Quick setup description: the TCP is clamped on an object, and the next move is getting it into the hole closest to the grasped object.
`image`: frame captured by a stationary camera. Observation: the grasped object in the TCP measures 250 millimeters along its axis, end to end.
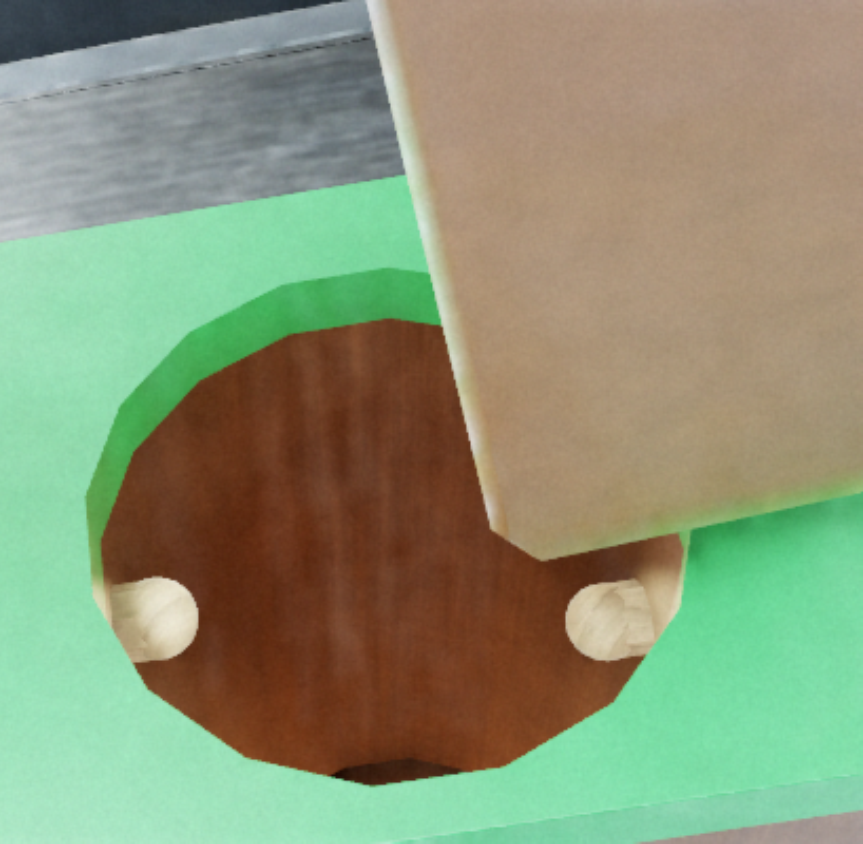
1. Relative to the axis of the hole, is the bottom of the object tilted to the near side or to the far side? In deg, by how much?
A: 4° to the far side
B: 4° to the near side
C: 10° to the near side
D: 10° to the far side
A
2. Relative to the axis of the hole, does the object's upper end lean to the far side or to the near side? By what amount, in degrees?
Near side, 4°
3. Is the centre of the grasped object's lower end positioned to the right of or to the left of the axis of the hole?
Right
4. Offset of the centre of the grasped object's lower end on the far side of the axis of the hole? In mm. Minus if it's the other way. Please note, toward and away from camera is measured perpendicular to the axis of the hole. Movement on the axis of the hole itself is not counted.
11.7
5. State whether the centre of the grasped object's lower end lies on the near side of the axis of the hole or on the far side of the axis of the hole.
Far side
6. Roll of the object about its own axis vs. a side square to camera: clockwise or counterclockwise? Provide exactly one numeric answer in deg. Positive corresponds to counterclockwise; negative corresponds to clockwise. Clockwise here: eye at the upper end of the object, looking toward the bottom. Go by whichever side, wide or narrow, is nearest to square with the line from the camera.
13
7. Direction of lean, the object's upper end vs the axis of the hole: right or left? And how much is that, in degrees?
Left, 7°
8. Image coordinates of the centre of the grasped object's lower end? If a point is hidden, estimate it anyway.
x=658, y=365
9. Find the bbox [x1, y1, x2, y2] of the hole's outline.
[85, 271, 690, 780]
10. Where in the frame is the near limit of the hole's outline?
x=346, y=786
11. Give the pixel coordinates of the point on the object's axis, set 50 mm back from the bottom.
x=645, y=22
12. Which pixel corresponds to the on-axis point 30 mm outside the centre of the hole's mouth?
x=369, y=334
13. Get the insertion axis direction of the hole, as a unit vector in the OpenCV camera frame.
[0.13, 0.57, 0.81]
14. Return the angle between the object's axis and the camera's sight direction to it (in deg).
33°
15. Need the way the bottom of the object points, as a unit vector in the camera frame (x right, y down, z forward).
[0.26, 0.52, 0.81]
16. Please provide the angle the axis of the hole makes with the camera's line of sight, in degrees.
32°
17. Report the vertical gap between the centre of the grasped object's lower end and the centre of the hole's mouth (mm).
12.0 mm
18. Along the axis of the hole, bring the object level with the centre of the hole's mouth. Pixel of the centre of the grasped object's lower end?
x=647, y=429
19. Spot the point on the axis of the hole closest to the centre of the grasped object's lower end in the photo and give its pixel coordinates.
x=375, y=439
